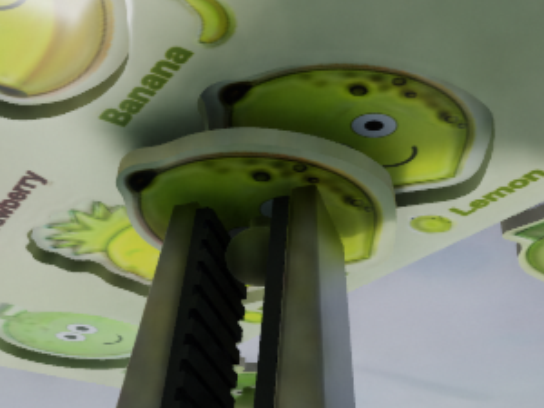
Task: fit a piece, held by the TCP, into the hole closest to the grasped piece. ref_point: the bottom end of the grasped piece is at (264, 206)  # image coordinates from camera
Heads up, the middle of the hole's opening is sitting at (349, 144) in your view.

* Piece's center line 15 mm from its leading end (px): (259, 280)
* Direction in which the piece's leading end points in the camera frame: [0.00, -0.75, 0.66]
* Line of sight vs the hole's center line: 59.4°
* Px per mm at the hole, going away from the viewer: 2.9
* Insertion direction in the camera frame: [0.01, -0.80, 0.60]
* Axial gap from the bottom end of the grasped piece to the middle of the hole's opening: 5.5 mm
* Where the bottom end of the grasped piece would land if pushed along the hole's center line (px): (265, 180)
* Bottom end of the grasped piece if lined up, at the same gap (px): (349, 171)
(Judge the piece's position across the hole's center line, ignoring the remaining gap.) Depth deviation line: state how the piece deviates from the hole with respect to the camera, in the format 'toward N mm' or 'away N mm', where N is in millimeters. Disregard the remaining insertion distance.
away 14.4 mm
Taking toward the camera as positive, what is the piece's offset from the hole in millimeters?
-14.4 mm
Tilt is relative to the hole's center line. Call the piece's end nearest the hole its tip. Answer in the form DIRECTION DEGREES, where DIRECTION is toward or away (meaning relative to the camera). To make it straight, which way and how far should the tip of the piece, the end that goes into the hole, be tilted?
toward 4.5
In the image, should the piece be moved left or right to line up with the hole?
Right
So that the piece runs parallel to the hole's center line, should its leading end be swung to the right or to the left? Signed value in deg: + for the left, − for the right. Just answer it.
-0.5
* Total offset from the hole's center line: 21.0 mm
